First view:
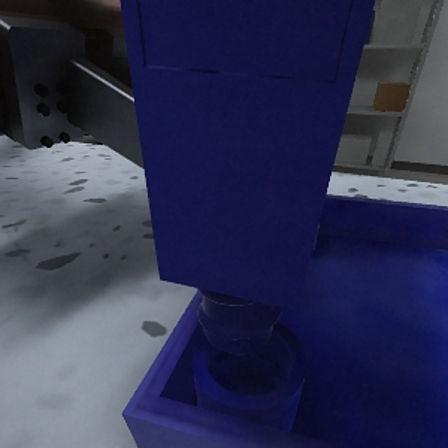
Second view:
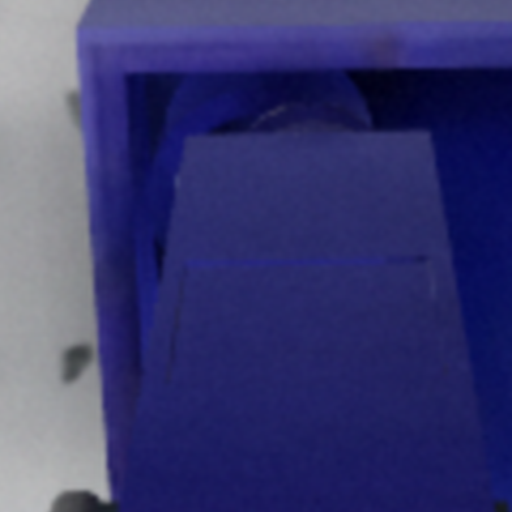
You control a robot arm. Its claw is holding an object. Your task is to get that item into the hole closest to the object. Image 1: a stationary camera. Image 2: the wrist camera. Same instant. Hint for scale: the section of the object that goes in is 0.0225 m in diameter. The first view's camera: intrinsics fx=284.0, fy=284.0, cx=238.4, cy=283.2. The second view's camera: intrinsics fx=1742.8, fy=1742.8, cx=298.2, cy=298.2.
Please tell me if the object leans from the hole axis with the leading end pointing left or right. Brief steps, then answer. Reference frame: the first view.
Leading end at (237, 328)
50 mm back along its center line: (252, 151)
If it were straight, that would be at (239, 150)
The difference has a component of 12.8 px right
At about 5.12 px/mm, that's 12.8 / 5.12 = 2.5 mm
Its tail end leans asin(2.5 / 50) = 3° that way, so its leading end points left
Answer: left
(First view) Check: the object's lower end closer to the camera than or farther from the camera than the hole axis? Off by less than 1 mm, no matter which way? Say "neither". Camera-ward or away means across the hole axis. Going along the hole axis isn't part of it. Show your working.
The first view: leading end at (237, 328), hole at (249, 355)
The second view: leading end at (311, 168), hole at (262, 199)
Let g be the gap along the axis, d the offset away from the first view's camera, and s the offset to the right in the first view
s ≈ -3.6 mm
In the first view it looks 7.6 mm out along the axis: 0.62 g + 0.78 d + 0.03 s = 7.6
In the second view it looks 6.2 mm across the axis (right is positive): 0.94 d + 0.34 s = 6.2
Solving: g = 2.5 mm, d = 7.9 mm
Answer: farther
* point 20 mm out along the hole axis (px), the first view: (251, 302)
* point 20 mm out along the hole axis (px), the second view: (257, 252)
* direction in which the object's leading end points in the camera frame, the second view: [0.01, -0.44, 0.90]
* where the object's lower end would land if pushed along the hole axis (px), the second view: (311, 162)
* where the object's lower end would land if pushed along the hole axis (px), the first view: (237, 333)
